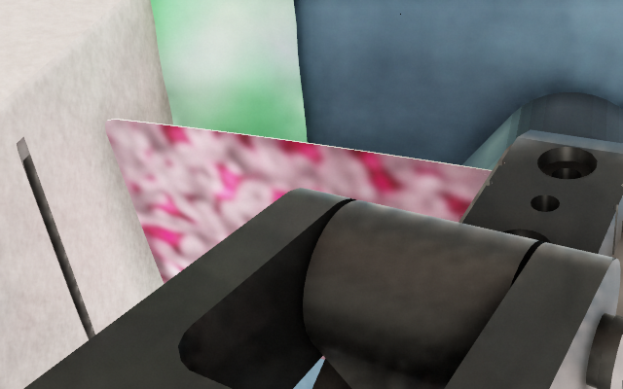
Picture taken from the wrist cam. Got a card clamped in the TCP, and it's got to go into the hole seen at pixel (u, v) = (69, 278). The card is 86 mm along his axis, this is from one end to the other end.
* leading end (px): (143, 230)
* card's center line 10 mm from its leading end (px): (182, 239)
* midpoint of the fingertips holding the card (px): (579, 335)
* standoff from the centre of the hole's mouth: 0.54 cm
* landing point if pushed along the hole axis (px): (121, 226)
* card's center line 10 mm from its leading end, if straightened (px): (186, 239)
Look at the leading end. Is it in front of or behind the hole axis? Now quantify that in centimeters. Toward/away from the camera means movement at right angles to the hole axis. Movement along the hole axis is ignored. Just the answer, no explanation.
1.42 cm behind
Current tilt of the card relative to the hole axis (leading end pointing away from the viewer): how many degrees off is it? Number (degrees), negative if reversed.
10
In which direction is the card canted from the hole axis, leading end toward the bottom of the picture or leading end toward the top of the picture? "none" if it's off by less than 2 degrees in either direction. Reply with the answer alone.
none
